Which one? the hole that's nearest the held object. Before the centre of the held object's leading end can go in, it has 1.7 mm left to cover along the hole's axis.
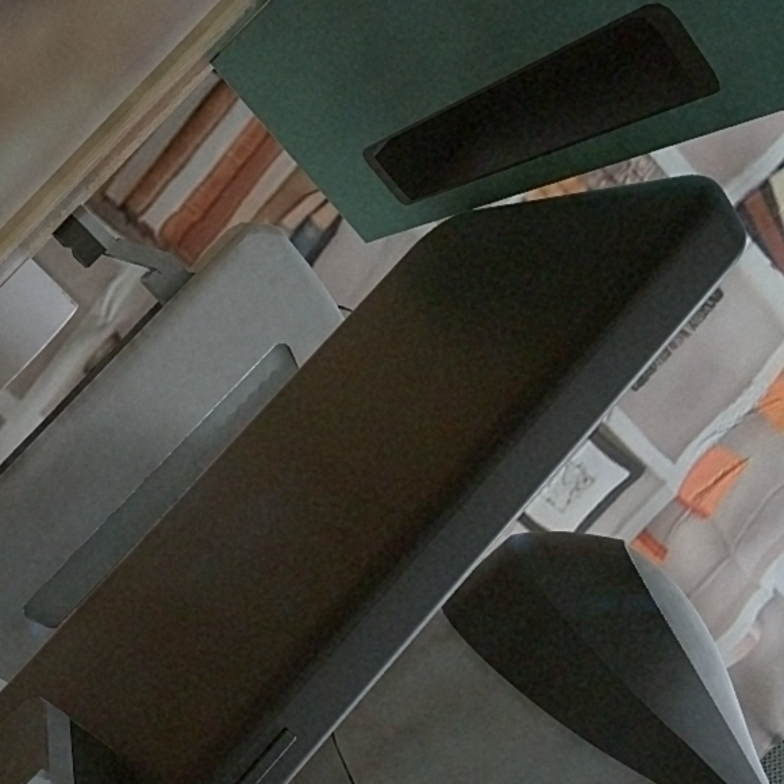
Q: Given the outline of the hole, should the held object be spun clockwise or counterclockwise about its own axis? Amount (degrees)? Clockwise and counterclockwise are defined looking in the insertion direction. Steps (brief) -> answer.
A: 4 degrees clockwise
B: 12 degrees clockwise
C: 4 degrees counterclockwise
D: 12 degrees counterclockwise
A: Across its leading end, its midline runs from (563, 190) to (595, 237)
Matched to the hole, that would run from (562, 190) to (597, 237)
So it's rolled about 4° clockwise
Answer: C

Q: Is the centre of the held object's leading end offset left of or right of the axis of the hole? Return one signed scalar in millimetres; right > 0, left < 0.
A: 21.4

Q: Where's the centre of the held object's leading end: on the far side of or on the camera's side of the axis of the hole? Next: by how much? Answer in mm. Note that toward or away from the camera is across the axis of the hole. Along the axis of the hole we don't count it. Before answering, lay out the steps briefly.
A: Leading end at (580, 214), hole at (500, 127)
Gap along the axis ≈ 1.7 mm
Pushed straight in, it lands at (585, 207)
Its miss has a component of 4.0 px away from the camera
Scale that way ≈ 3.22 px/mm
Offset = 4.0 / 3.22 = 1.2 mm
Answer: 1.2 mm to the far side

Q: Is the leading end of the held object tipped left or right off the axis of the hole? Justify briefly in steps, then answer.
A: Leading end at (580, 214)
50 mm back along its center line: (403, 409)
If it were straight, that would be at (411, 412)
The difference has a component of 7.7 px left
At about 5.63 px/mm, that's 7.7 / 5.63 = 1.4 mm
Its back end leans asin(1.4 / 50) = 2° that way, so its leading end points right
Answer: right

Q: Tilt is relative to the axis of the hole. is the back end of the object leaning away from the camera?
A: yes

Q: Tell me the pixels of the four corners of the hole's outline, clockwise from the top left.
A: (367, 150), (644, 10), (700, 93), (410, 201)

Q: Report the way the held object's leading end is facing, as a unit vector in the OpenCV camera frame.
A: [0.67, -0.73, 0.13]

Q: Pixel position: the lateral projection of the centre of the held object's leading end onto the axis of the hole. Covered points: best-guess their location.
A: (495, 134)

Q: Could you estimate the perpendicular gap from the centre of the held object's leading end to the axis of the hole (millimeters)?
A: 21.4
